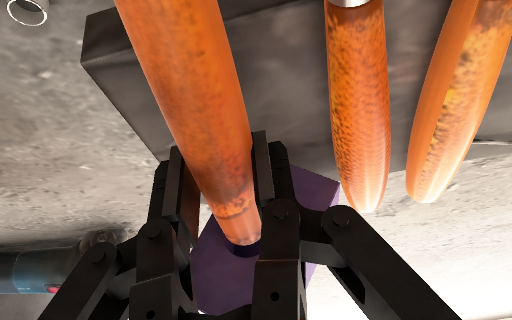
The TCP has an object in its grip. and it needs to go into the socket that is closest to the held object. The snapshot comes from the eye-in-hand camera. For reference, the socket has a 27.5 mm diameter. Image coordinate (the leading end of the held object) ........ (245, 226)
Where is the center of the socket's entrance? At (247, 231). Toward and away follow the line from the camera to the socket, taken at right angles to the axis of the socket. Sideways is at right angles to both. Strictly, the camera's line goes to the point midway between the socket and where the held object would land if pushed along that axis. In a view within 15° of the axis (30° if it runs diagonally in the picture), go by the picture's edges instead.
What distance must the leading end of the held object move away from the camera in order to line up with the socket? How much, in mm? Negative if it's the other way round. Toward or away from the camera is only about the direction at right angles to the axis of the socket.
-2.0
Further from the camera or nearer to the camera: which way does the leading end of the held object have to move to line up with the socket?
Nearer
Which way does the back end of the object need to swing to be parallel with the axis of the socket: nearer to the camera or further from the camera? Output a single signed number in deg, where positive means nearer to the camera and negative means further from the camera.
9
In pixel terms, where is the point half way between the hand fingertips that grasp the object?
(223, 164)
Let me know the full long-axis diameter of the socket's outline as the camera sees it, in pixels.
53 px
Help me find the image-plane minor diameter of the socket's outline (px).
50 px
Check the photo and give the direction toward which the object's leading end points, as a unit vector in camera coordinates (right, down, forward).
[0.15, 0.60, 0.78]
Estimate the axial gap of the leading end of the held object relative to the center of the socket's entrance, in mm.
1.7 mm
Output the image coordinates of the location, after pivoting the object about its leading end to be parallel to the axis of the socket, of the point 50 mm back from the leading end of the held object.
(225, 187)
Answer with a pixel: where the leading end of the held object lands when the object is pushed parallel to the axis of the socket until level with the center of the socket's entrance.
(246, 227)
